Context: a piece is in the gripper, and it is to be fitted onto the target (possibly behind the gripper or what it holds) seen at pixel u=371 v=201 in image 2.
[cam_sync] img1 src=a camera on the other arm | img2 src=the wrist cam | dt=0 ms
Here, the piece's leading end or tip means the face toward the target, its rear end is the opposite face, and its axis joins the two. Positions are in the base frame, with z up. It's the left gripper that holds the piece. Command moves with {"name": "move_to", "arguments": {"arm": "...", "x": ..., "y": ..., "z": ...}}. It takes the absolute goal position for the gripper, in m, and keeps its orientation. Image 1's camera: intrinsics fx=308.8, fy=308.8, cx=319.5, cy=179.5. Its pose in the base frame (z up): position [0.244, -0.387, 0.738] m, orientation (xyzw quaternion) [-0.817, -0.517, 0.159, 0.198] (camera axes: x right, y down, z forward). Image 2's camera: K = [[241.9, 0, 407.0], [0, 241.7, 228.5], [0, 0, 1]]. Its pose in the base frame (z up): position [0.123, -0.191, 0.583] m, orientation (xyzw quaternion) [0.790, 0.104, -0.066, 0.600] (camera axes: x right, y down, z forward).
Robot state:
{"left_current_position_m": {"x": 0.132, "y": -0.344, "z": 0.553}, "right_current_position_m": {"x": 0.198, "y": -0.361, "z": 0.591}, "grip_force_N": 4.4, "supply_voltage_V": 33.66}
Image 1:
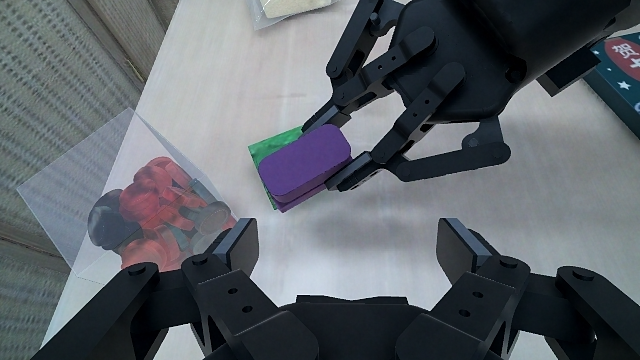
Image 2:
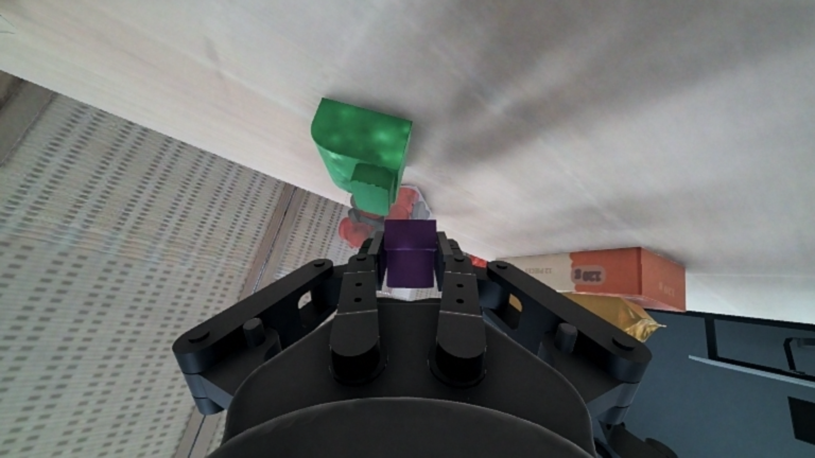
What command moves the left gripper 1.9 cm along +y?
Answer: {"name": "move_to", "arguments": {"arm": "left", "x": 0.132, "y": -0.325, "z": 0.553}}
